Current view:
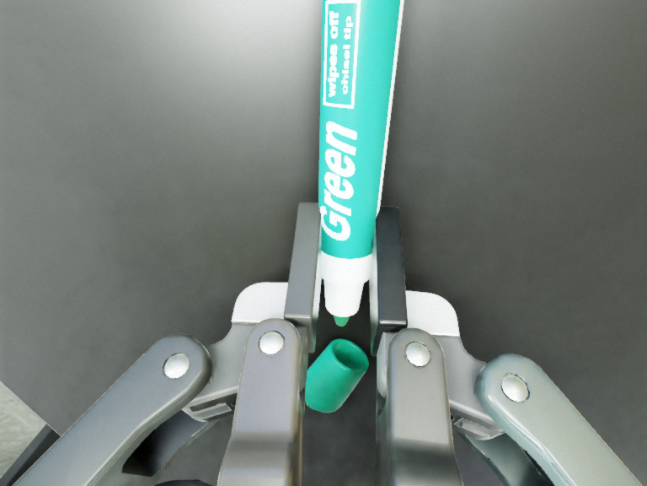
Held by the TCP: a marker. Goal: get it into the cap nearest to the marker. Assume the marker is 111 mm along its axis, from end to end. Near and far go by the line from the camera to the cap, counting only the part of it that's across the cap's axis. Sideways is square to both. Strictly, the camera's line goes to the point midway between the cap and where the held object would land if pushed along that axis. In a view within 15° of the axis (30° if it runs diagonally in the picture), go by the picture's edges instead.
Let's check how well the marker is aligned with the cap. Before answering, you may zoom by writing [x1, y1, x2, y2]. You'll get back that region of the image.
[230, 160, 470, 400]
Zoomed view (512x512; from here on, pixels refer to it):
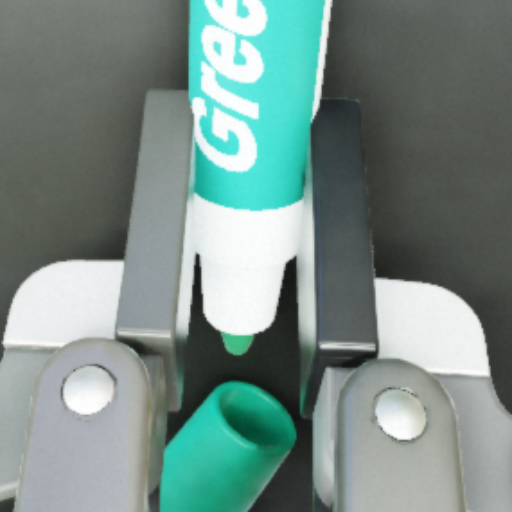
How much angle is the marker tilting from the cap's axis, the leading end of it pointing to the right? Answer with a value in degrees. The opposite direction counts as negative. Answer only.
+21.1
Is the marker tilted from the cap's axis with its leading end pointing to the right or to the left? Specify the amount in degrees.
Right, 21.1°
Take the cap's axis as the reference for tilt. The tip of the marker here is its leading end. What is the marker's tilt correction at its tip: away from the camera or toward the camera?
The tip needs 10.5° toward the camera.
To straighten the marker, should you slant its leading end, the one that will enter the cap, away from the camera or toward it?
toward
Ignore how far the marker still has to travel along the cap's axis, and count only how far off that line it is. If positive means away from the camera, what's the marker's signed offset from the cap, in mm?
-5.6 mm
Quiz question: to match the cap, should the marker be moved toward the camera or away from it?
Away from it
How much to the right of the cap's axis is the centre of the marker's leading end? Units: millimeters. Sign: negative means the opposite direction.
-8.3
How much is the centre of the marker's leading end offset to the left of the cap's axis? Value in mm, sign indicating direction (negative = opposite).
+8.3
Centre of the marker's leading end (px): (236, 349)
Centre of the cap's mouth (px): (254, 415)
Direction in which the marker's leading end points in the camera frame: [-0.03, 0.89, 0.46]
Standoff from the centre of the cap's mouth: 12.9 mm
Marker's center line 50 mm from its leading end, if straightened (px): (403, 81)
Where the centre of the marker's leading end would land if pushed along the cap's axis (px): (202, 404)
